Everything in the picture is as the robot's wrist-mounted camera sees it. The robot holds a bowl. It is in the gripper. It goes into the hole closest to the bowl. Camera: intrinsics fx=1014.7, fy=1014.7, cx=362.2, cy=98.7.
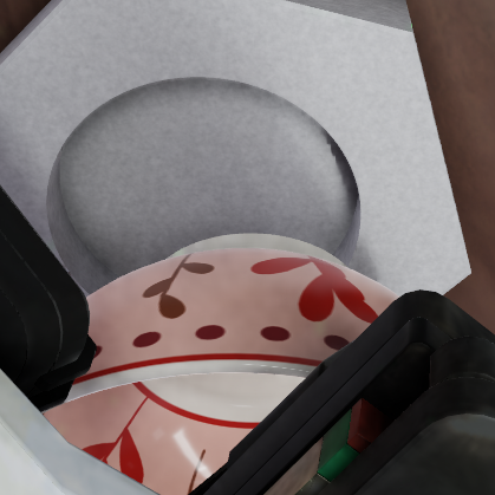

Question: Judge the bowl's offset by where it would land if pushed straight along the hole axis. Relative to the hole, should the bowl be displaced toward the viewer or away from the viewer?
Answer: Toward the viewer
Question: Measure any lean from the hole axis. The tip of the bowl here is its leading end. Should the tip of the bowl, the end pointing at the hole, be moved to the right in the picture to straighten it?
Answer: Yes
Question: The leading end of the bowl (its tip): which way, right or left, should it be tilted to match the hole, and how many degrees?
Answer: Right, 2°
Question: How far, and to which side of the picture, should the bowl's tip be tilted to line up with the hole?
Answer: 2° to the right
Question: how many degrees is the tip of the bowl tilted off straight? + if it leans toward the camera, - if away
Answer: +13°
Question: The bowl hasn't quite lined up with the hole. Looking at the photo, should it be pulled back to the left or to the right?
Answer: It should be pulled back to the left.
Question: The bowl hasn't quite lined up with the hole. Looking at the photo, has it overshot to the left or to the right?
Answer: It has overshot to the right.
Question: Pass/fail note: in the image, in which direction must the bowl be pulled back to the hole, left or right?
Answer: Left
